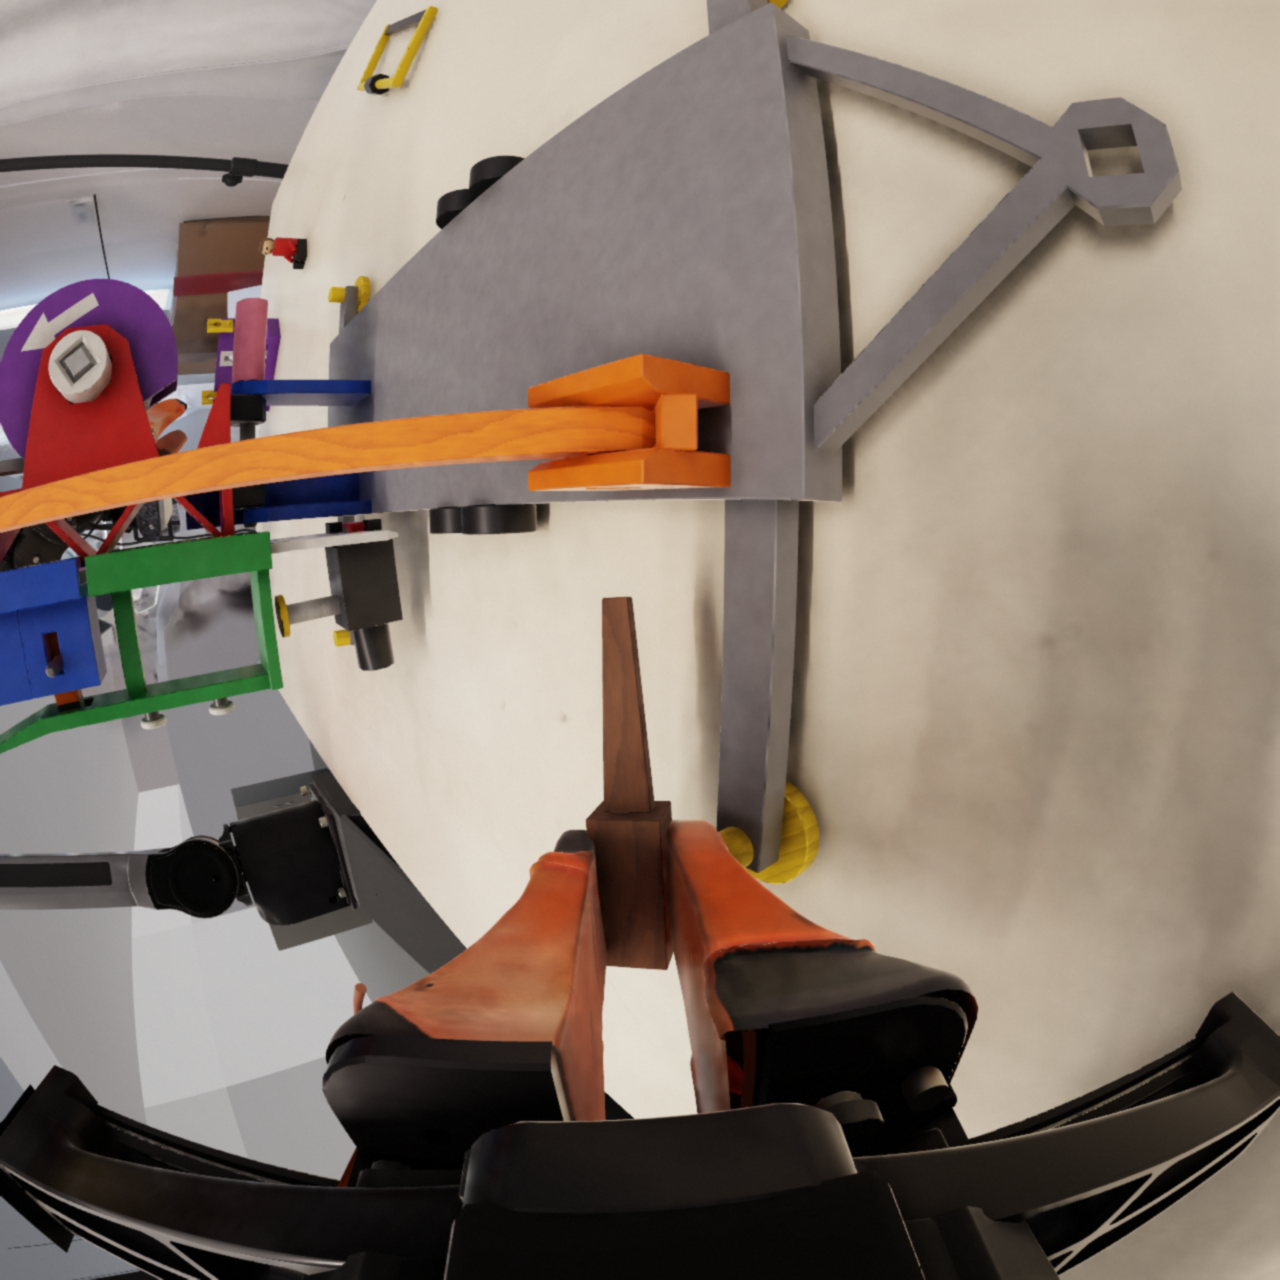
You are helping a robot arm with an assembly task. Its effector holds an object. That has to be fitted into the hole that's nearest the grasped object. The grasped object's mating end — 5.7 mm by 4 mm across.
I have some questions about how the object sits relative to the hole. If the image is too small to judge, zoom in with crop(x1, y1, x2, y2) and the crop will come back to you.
crop(470, 460, 790, 780)
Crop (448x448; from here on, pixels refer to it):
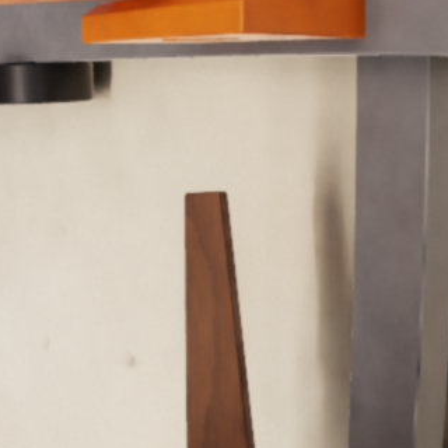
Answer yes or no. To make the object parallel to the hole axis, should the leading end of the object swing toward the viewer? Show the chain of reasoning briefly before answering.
If it were straight, the object would be seen about 98° from end-on
It's seen about 89° from end-on
Its rear end leans 98 - 89 = 9° toward the viewer, so its leading end points away from the viewer
Final answer: yes
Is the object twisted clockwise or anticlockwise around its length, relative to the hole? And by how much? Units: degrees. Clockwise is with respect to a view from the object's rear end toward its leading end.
anticlockwise, 15 degrees
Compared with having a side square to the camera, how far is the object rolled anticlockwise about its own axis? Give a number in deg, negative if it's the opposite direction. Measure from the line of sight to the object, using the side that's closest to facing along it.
14
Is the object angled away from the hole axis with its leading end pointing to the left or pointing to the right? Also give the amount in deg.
left, 1 degree
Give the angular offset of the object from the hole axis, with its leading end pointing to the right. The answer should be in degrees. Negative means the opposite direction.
-1
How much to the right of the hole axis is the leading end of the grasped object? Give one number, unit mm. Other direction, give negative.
0.2
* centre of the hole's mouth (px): [199, 38]
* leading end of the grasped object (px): [206, 192]
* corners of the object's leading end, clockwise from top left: [183, 193], [220, 190], [228, 191], [191, 193]
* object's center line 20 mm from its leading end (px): [214, 344]
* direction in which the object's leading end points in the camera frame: [-0.05, -1.00, -0.04]
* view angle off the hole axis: 88 degrees
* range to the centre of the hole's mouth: 11.3 cm
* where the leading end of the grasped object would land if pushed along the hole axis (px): [201, 38]
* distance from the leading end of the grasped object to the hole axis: 0.4 mm
